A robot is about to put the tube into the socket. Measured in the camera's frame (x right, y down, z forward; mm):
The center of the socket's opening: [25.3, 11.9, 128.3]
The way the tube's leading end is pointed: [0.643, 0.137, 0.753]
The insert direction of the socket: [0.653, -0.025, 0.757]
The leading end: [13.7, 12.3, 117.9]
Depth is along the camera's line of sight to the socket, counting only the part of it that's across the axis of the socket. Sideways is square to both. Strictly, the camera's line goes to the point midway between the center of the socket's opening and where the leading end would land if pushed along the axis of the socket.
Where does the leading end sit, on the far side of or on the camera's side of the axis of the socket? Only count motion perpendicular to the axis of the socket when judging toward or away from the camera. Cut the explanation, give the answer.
far side
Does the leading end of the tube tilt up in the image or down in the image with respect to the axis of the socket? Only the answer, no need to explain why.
down
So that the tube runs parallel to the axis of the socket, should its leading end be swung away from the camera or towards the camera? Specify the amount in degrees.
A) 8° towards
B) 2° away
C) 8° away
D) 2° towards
D
